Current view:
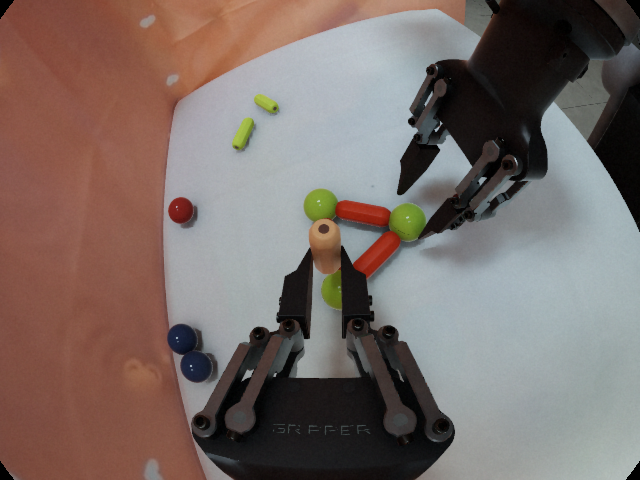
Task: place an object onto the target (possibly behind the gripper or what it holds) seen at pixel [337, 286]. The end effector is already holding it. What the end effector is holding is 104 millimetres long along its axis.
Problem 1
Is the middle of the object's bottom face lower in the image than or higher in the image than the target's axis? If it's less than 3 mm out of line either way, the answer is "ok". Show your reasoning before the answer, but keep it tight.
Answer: Leading end at (329, 278), target at (337, 286)
Gap along the axis ≈ 3.1 mm
Pushed straight on, it lands at (330, 279)
Its miss has a component of 7.7 px toward the top of the picture
Scale that way ≈ 1.23 px/mm
Offset = 7.7 / 1.23 = 6.3 mm
So: Higher

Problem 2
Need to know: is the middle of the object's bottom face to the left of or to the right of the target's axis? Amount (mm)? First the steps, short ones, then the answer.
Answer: Leading end at (329, 278), target at (337, 286)
Gap along the axis ≈ 3.1 mm
Pushed straight on, it lands at (330, 279)
Its miss has a component of 6.6 px to the left
Scale that way ≈ 1.23 px/mm
Offset = 6.6 / 1.23 = 5.4 mm
So: 5.4 mm left

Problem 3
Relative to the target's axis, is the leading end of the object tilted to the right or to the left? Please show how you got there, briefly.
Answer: Leading end at (329, 278)
50 mm back along its center line: (326, 251)
If it were straight, that would be at (311, 261)
The difference has a component of 14.0 px to the right
At about 1.57 px/mm, that's 14.0 / 1.57 = 8.9 mm
Its rear end leans asin(8.9 / 50) = 10° that way, so its leading end points to the left
So: Left

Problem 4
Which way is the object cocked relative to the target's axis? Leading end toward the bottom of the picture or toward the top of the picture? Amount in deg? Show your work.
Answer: Leading end at (329, 278)
50 mm back along its center line: (326, 251)
If it were straight, that would be at (311, 261)
The difference has a component of 10.3 px toward the top of the picture
At about 1.55 px/mm, that's 10.3 / 1.55 = 6.6 mm
Its rear end leans asin(6.6 / 50) = 8° that way, so its leading end points toward the bottom of the picture
So: 8 degrees down
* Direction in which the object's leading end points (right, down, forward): [0.08, 0.47, 0.88]
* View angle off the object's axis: 20 degrees
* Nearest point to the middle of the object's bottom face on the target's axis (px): (336, 285)
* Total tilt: 13 degrees
